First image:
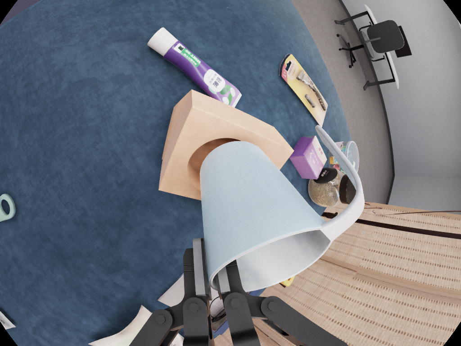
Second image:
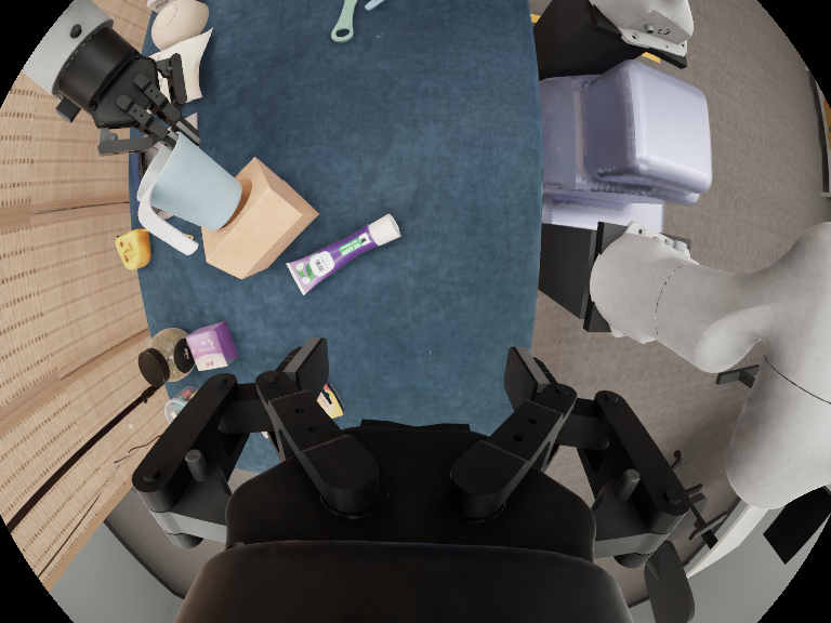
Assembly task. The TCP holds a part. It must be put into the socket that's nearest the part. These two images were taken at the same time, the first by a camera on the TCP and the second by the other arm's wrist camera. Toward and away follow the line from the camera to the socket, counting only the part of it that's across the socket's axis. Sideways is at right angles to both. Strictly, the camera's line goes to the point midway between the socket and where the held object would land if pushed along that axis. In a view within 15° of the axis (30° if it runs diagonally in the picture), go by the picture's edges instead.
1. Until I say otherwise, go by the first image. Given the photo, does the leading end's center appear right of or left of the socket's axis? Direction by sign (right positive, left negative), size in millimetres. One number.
9.9

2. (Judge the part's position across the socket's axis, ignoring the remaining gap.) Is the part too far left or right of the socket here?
right
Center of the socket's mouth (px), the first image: x=222, y=169
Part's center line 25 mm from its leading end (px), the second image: x=209, y=196
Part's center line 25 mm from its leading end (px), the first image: x=241, y=187
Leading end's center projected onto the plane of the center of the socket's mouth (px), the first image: x=232, y=165
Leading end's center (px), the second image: x=224, y=206
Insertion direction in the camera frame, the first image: [-0.20, -0.63, 0.75]
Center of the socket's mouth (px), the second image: x=232, y=202

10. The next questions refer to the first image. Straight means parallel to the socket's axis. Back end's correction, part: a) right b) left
b

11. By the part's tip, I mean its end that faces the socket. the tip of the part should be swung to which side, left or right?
right
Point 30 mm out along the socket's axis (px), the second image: x=214, y=190
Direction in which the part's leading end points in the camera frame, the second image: [0.36, 0.24, 0.90]

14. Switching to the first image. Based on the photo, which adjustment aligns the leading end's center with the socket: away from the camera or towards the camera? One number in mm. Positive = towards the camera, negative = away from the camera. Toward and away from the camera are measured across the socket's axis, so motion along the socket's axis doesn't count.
-1.8
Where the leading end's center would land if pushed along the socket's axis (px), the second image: x=229, y=209
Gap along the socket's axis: 8.3 mm
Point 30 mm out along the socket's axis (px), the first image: x=228, y=190
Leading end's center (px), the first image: x=233, y=170

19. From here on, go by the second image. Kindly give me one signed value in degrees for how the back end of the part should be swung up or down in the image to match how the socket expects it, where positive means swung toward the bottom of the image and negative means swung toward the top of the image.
-2°

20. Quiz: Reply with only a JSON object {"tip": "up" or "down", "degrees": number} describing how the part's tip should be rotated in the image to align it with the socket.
{"tip": "down", "degrees": 2}
